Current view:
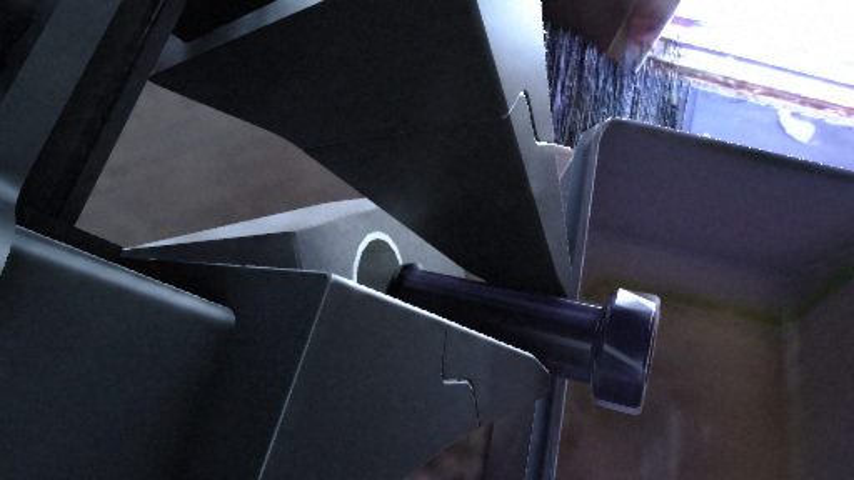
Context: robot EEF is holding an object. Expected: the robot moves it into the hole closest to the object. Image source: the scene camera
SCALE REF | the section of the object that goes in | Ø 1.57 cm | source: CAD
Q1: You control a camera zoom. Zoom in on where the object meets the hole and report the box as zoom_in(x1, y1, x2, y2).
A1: zoom_in(280, 70, 690, 480)
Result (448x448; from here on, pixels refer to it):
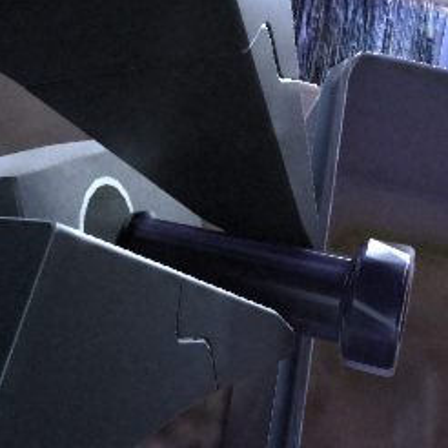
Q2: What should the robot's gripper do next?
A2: Tilt the object's tail end 13.7° toward the top of the picture, pivoting on its leading end. Shift the object 3 mm toward the top of the picture and 2 mm toward the viewer. Then slide it straight in.
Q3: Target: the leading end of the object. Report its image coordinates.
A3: [130, 252]
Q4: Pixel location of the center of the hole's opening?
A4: [110, 235]
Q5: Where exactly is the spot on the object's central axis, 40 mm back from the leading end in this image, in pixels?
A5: [363, 304]
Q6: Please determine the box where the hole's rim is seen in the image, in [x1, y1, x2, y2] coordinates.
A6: [83, 184, 134, 287]
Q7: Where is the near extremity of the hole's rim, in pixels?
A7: [83, 236]
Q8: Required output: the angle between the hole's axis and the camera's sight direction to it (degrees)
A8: 60.8°
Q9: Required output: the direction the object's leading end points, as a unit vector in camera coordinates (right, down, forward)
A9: [-0.90, -0.15, 0.40]
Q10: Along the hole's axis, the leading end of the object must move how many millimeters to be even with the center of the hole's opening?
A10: 3 mm
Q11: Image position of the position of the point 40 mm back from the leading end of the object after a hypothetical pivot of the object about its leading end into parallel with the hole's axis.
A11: [364, 241]
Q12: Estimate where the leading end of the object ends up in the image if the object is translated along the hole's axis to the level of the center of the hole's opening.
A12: [116, 253]
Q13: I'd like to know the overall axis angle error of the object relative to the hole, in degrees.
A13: 13.7°
